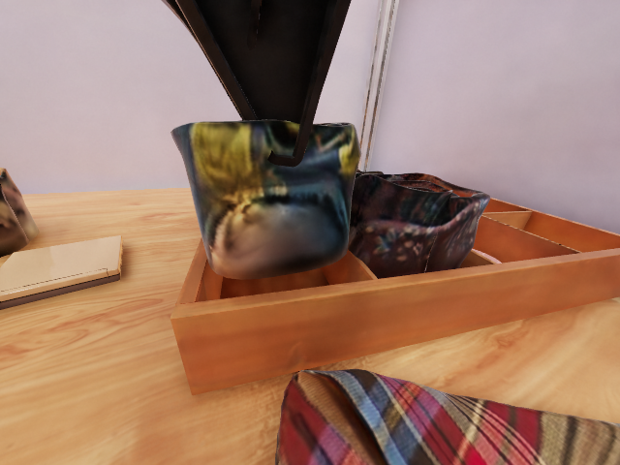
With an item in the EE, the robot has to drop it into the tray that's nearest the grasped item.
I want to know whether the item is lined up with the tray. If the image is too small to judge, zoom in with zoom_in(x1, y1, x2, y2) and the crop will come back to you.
zoom_in(160, 60, 460, 360)
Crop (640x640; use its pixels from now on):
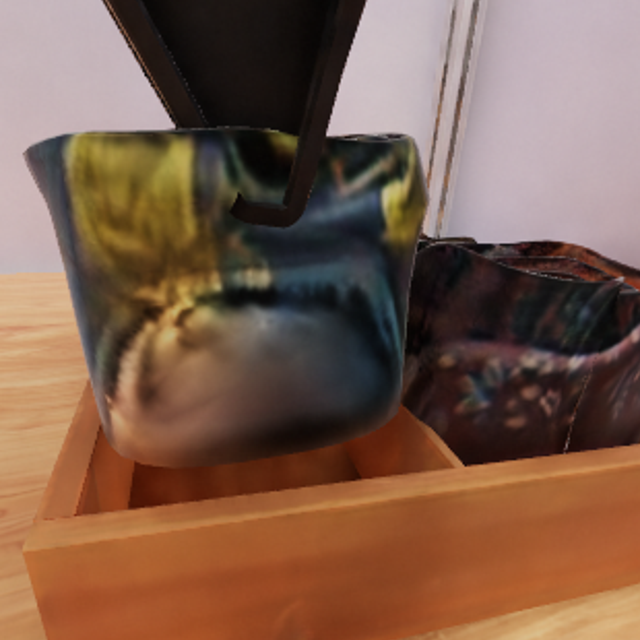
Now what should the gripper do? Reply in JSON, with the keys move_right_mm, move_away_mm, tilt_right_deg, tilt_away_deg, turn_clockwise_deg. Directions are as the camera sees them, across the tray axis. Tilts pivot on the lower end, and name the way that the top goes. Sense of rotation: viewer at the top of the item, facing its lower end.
{"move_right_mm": 2.0, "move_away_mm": -5.6, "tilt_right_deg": 4, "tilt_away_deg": 1, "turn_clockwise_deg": 0}
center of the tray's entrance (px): x=258, y=399
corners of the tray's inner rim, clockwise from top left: x=120, y=350, x=348, y=340, x=458, y=470, x=73, y=520
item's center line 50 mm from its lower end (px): x=236, y=195
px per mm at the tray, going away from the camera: 1.7
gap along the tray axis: 4.4 mm
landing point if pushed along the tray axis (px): x=252, y=390
